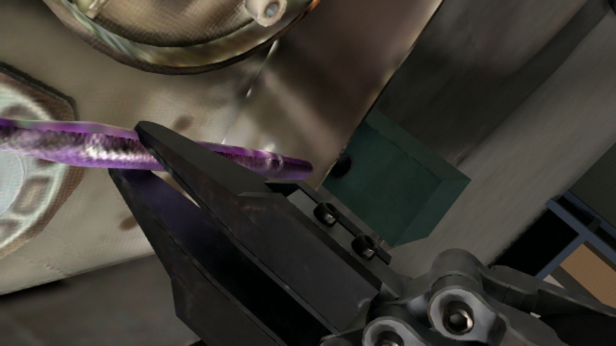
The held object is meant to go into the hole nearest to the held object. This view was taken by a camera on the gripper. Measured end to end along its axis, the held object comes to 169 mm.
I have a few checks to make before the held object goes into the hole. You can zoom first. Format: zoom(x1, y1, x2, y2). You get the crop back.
zoom(210, 70, 380, 240)
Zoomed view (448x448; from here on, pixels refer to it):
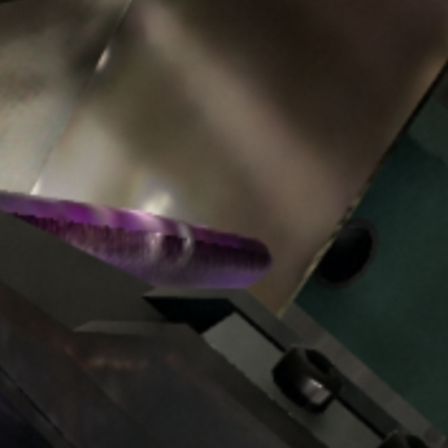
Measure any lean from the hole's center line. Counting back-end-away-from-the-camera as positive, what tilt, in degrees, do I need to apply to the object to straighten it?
5 degrees
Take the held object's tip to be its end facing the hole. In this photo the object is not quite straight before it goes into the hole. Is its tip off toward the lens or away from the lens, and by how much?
Away from the lens, 5°
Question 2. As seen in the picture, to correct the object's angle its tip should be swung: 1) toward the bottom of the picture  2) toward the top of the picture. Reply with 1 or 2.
2
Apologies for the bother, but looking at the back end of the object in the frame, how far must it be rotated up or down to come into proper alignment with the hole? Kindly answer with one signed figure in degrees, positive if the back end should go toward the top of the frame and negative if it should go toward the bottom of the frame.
-3°
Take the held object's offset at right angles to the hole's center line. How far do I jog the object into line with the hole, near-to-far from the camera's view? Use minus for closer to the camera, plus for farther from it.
-3 mm
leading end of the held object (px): (262, 267)
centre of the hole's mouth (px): (345, 254)
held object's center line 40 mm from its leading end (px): (98, 249)
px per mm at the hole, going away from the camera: 5.9
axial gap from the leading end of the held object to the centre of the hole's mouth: 19 mm
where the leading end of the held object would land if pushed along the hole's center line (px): (329, 268)
